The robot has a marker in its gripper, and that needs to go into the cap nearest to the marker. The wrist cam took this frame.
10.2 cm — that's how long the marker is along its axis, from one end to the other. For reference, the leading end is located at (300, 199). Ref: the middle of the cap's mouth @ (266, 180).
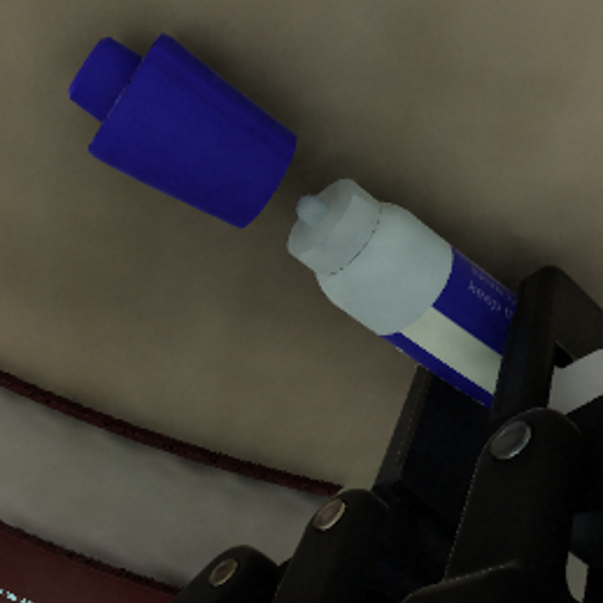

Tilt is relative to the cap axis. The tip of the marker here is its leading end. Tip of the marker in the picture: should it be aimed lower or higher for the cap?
lower
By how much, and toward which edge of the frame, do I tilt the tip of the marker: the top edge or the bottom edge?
9.2° toward the bottom edge
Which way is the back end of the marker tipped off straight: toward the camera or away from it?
The back end is tipped away from the camera.
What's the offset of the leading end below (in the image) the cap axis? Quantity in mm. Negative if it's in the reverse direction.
0.0
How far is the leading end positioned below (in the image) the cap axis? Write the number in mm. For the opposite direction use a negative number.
0.0
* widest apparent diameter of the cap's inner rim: 100 px
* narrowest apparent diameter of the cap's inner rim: 22 px
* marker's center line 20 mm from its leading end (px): (402, 280)
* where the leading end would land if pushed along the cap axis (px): (266, 180)
